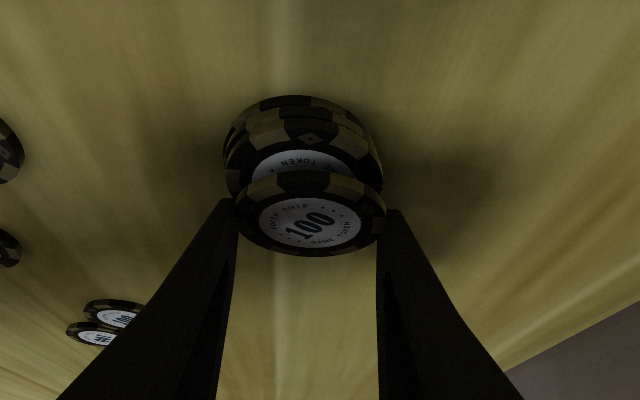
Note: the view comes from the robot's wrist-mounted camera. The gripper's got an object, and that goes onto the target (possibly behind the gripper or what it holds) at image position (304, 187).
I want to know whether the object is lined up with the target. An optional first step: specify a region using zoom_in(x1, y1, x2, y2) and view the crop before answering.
zoom_in(160, 40, 480, 360)
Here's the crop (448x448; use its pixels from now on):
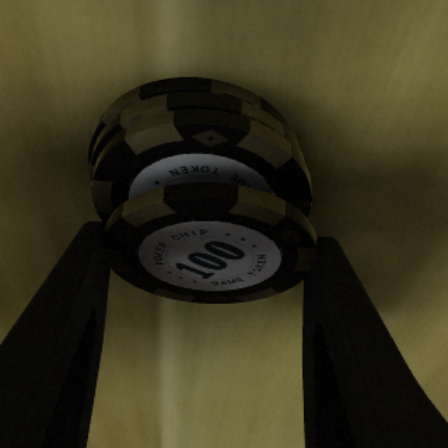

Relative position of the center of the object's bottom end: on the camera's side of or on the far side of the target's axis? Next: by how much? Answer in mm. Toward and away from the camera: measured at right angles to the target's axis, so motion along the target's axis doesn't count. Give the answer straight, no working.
8 mm to the far side

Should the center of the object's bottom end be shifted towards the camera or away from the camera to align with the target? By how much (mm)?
8 mm towards

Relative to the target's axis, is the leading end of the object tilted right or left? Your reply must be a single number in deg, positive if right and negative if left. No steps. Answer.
-0.6

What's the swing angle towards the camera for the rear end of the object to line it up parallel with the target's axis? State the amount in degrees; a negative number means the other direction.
5.2

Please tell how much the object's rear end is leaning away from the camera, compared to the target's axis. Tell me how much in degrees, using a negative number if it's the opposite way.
5.2

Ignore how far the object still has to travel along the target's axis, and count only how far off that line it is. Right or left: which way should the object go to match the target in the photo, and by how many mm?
Left, 2 mm

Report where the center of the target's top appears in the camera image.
[201, 206]

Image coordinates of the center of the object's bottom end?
[210, 245]

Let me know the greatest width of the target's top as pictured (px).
221

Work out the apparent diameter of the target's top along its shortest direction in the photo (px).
144

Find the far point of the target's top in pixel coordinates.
[198, 267]

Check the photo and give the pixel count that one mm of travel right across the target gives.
5.4

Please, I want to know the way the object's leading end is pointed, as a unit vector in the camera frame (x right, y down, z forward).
[0.02, -0.84, 0.54]

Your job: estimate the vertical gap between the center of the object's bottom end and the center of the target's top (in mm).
3

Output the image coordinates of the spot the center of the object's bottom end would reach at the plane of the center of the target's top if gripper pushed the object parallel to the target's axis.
[211, 233]

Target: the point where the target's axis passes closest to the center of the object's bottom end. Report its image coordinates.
[201, 219]
